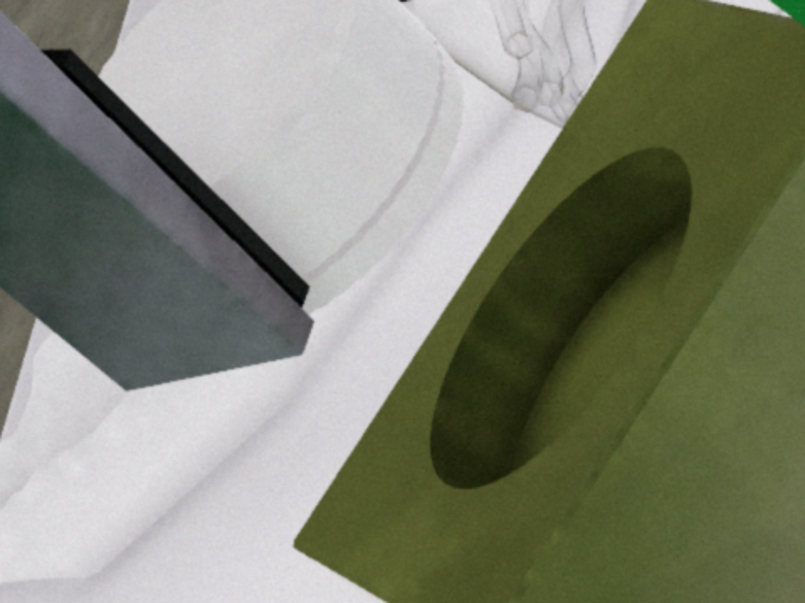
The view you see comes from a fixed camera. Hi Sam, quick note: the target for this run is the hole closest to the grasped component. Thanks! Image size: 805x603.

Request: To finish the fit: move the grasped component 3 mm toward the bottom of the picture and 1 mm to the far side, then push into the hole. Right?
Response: No. That move goes the wrong way. Tilt the grasped component's tail end 7° toward the bottom of the picture and 12° to the far side, pivoting on its leading end. Move the grasped component 3 mm toward the top of the picture and 1 mm to the far side. Then push it straight in.
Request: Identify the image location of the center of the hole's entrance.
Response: (558, 316)
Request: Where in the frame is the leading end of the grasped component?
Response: (317, 186)
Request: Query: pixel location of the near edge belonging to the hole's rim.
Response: (622, 360)
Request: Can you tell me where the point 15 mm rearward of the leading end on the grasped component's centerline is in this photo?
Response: (224, 98)
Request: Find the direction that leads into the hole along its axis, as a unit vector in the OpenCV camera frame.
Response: [0.76, 0.54, 0.37]
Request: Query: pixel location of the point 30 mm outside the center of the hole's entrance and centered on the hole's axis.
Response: (336, 161)
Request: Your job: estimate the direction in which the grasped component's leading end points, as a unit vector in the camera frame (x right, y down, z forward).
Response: [0.60, 0.59, 0.54]
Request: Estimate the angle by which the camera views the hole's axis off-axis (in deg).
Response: 68°
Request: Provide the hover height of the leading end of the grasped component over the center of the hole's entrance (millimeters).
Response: 31 mm
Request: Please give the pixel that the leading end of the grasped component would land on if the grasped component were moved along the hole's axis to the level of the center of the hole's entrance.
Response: (545, 344)
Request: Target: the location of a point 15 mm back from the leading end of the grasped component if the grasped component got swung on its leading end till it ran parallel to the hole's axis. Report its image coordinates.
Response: (202, 106)
